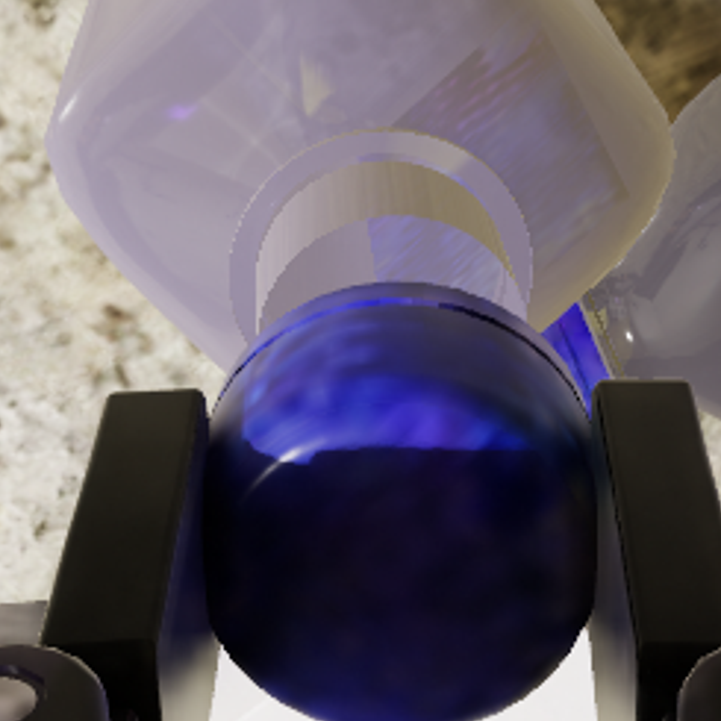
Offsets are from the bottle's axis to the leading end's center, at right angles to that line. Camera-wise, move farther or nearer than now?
Farther

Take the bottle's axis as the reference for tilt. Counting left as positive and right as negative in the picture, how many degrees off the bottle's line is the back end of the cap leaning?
5°

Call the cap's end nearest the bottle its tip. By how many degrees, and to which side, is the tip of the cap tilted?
5° to the right

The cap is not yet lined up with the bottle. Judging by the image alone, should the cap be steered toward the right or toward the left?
Toward the right

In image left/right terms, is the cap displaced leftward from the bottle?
Yes

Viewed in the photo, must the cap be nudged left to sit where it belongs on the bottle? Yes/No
No
